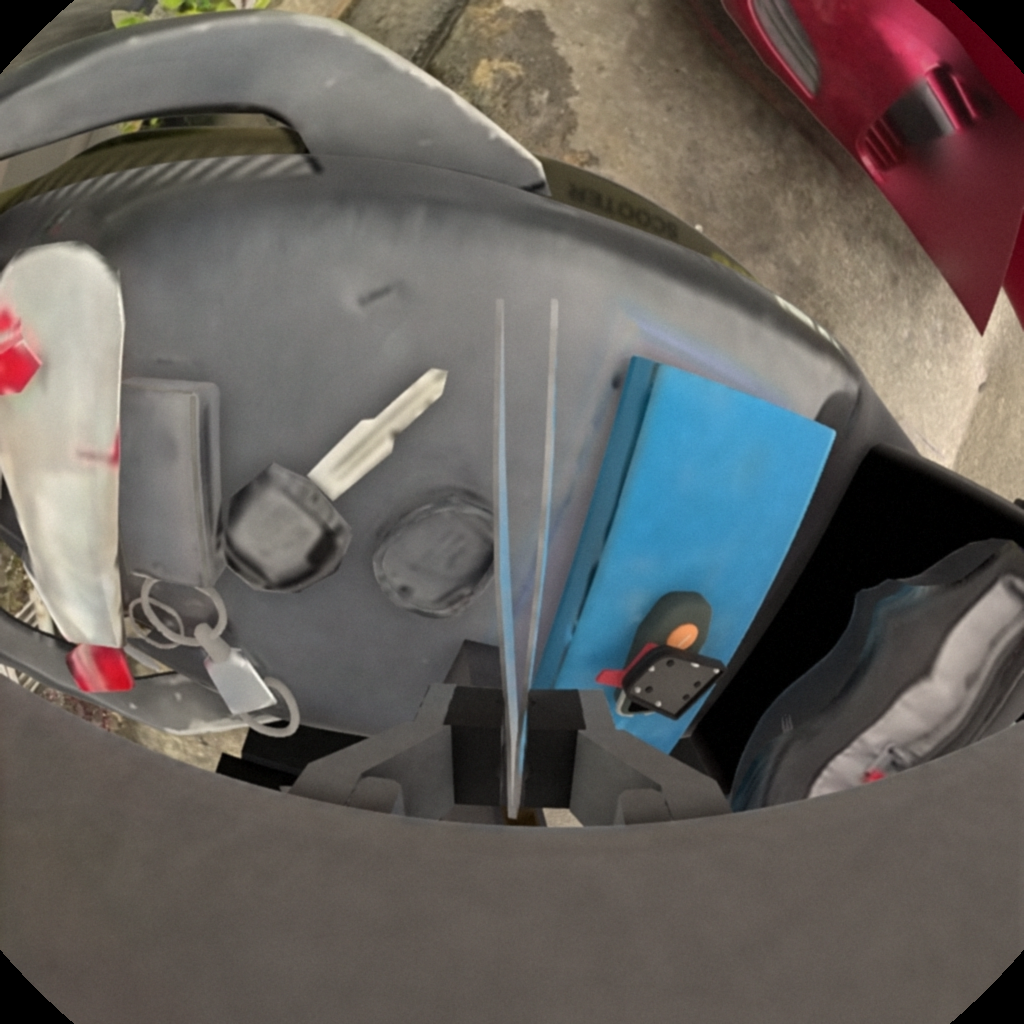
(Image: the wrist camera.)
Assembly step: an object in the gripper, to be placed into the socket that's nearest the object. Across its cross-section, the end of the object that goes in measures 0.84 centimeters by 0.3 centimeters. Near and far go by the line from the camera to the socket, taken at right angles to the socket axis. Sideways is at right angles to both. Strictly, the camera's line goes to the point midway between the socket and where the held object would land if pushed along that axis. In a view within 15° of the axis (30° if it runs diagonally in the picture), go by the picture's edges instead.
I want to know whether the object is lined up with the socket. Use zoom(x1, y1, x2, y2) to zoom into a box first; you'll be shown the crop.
zoom(390, 690, 640, 940)
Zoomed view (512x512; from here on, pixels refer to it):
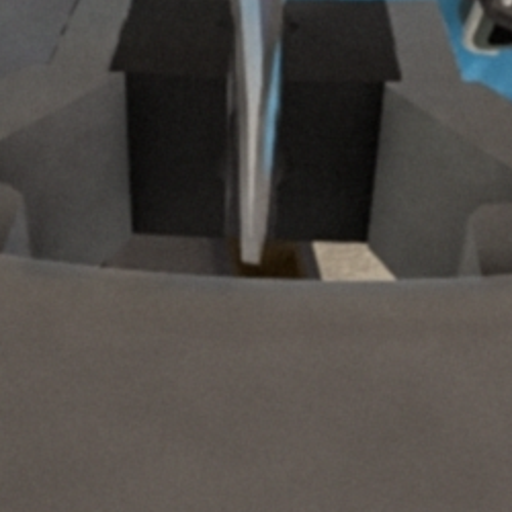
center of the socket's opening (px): (274, 293)
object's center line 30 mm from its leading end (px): (259, 76)
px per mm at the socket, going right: 7.6
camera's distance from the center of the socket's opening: 13.0 cm
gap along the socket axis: 1.01 cm
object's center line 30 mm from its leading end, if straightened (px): (376, 101)
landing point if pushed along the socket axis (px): (221, 283)

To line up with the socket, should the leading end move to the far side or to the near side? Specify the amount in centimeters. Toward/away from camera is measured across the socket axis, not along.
far side, 0.43 cm

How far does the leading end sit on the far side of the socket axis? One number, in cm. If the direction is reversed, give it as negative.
-0.43

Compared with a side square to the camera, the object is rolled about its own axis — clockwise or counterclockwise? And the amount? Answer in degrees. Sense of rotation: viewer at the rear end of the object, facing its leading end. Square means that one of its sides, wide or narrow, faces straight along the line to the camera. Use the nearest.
clockwise, 8°

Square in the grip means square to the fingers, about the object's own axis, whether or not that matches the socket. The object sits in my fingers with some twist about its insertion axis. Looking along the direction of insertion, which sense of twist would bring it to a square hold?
Counterclockwise

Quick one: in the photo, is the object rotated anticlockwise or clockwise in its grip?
It's rotated clockwise in its grip.

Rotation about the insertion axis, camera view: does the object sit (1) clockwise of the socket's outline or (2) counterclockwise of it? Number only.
1

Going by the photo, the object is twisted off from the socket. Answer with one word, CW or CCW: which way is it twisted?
CW

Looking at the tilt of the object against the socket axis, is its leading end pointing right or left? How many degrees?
right, 20°

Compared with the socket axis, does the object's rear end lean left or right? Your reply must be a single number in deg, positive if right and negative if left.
-20
